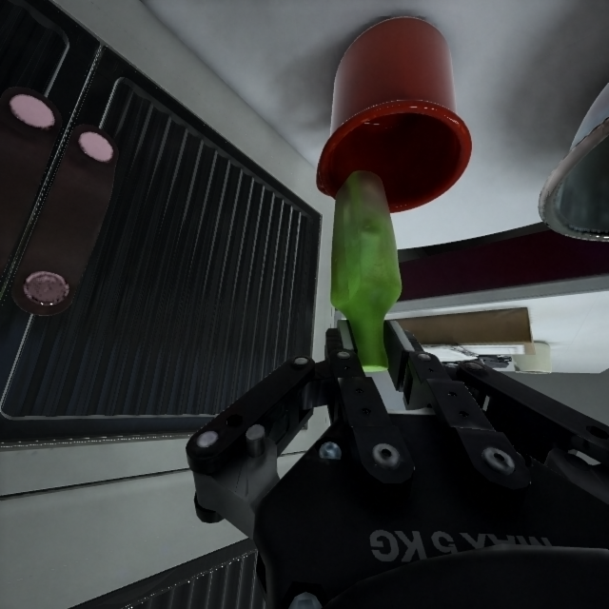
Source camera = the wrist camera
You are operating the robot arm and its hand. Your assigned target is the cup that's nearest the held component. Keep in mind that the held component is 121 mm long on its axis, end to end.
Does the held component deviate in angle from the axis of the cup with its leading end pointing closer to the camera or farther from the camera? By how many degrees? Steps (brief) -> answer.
If it were straight, the held component would be seen about 51° from end-on
It's seen about 48° from end-on
Its tail end leans 51 - 48 = 3° closer to the camera, so its leading end points farther from the camera
=> Farther, 3°
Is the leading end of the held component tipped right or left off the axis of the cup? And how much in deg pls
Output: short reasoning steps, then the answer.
Leading end at (358, 188)
50 mm back along its center line: (361, 252)
If it were straight, that would be at (356, 255)
The difference has a component of 5.9 px right
At about 1.63 px/mm, that's 5.9 / 1.63 = 3.6 mm
Its tail end leans asin(3.6 / 50) = 4° that way, so its leading end points left
=> Left, 4°
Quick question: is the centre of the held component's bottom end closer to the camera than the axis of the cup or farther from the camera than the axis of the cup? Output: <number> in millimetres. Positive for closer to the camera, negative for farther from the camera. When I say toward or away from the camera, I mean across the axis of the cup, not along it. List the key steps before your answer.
Leading end at (358, 188), cup at (389, 172)
Gap along the axis ≈ 4.2 mm
Pushed straight in, it lands at (358, 182)
Its miss has a component of 7.3 px farther from the camera
Scale that way ≈ 1.06 px/mm
Offset = 7.3 / 1.06 = 6.9 mm
=> -6.9
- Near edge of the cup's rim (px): (394, 113)
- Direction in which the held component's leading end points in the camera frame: [0.02, -0.94, 0.34]
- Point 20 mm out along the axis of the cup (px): (390, 199)
